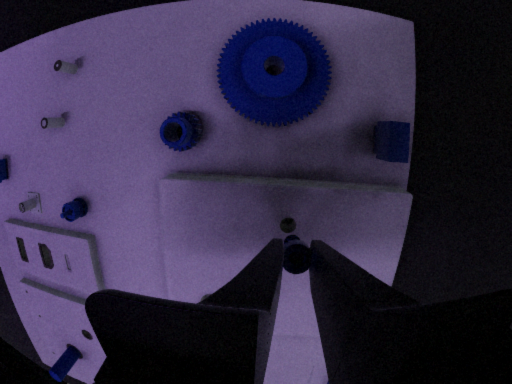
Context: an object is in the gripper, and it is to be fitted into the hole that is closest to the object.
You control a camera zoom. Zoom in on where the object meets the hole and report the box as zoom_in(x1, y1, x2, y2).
zoom_in(230, 200, 330, 300)
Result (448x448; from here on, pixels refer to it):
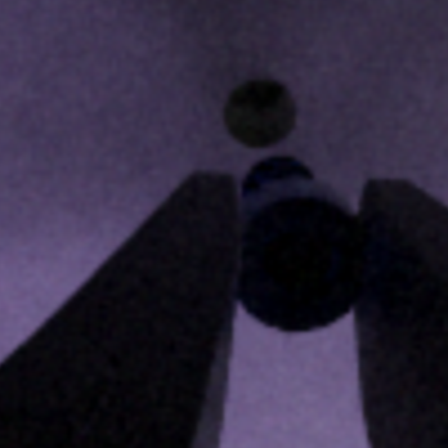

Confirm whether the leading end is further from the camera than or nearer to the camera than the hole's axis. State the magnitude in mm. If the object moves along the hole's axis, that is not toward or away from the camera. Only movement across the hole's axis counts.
further, 2.7 mm

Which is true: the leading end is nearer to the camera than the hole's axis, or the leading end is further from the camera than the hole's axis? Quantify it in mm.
further, 2.7 mm

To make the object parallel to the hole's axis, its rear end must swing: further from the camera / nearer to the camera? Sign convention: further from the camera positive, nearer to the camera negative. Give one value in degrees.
10.2

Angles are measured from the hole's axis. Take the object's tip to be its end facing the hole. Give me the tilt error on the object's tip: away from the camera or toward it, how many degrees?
Away from the camera, 10.2°

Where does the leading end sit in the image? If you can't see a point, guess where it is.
[278, 190]

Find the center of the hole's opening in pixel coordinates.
[260, 114]

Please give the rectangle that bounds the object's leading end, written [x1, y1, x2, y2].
[241, 153, 315, 225]

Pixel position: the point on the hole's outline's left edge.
[224, 120]

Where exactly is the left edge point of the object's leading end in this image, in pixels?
[242, 197]

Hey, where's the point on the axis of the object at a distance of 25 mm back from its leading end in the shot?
[293, 256]

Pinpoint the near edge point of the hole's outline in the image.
[254, 80]

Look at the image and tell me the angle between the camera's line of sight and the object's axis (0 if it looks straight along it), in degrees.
14.5 degrees

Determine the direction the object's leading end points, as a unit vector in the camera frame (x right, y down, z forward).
[0.08, -0.06, 1.00]

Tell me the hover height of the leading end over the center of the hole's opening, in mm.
17.4 mm

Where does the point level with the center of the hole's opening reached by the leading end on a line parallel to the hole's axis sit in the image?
[267, 133]
